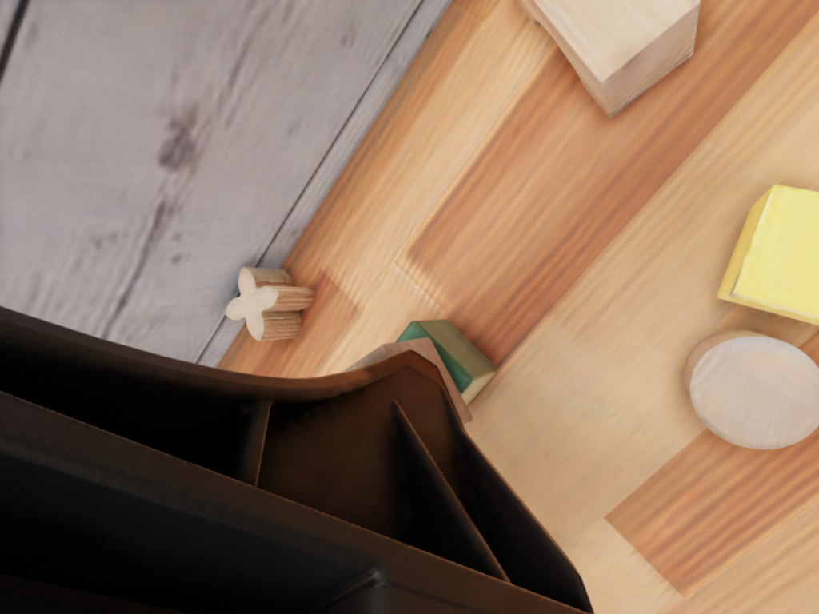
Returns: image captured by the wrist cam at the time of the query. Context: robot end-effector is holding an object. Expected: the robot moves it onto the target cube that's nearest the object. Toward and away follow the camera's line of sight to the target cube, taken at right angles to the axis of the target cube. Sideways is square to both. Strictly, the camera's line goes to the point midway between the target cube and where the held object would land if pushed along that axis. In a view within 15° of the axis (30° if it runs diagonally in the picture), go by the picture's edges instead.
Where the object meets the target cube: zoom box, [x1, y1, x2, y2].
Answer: [280, 240, 570, 530]
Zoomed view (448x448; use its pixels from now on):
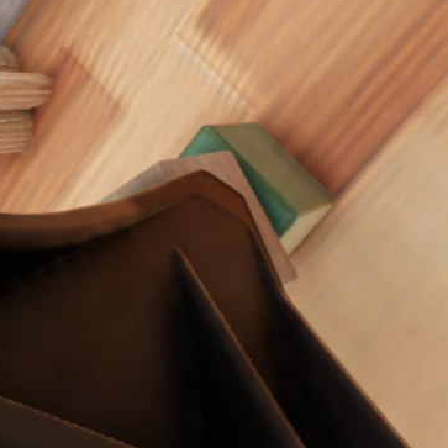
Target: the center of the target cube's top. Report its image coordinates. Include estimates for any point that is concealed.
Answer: [210, 214]
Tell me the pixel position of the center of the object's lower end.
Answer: [210, 243]
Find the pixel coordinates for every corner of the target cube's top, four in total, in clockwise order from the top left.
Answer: [203, 121], [299, 216], [218, 308], [132, 212]
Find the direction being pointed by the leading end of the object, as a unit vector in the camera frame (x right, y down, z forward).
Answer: [0.48, -0.01, 0.88]
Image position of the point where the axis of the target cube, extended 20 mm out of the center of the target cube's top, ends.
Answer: [165, 229]
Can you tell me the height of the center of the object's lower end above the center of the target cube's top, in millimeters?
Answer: 5.6 mm
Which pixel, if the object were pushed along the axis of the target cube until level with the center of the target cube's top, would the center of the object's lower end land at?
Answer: [221, 239]
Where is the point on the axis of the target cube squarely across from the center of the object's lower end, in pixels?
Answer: [199, 218]
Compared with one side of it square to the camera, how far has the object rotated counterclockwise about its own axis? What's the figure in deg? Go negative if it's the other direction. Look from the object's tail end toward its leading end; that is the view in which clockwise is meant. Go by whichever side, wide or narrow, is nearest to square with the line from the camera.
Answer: 8
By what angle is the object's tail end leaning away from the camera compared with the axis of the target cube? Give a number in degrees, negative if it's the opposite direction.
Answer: 1
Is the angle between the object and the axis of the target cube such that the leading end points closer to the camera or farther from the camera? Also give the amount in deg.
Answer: closer, 1°
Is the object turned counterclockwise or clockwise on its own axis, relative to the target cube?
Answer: clockwise
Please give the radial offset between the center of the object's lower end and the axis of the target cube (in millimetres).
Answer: 5.9 mm
